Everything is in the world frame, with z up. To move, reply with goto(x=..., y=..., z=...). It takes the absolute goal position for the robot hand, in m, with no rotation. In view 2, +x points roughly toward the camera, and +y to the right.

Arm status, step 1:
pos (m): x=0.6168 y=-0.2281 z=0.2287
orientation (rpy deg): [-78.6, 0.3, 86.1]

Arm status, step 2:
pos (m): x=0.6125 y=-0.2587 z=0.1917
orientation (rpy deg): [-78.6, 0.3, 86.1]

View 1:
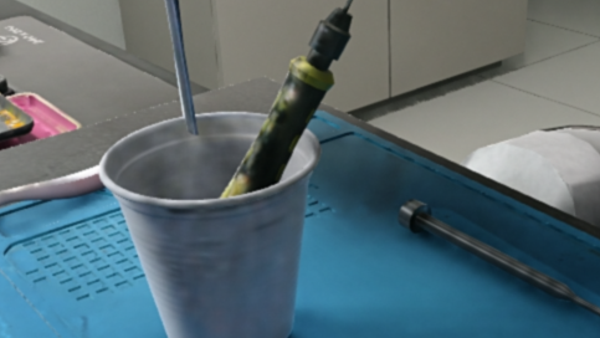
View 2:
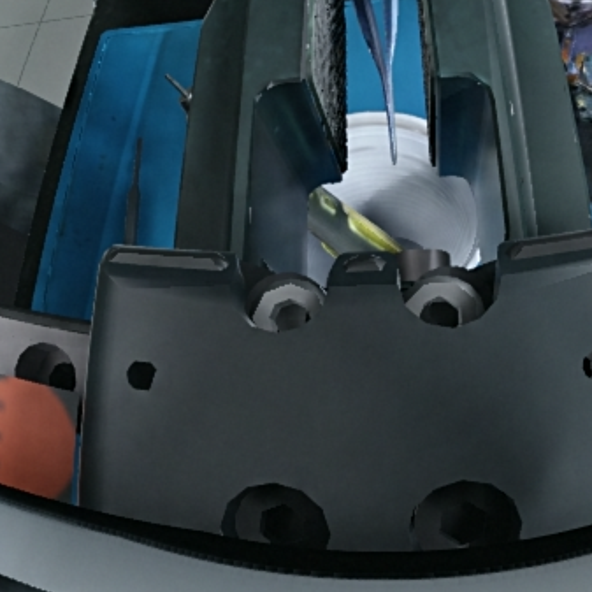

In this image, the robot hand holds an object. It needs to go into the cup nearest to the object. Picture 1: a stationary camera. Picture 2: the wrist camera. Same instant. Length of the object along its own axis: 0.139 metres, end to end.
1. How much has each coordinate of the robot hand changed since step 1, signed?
x=-0.0043 y=-0.0306 z=-0.0370
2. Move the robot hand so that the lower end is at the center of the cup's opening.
goto(x=0.6212, y=-0.2680, z=0.1795)
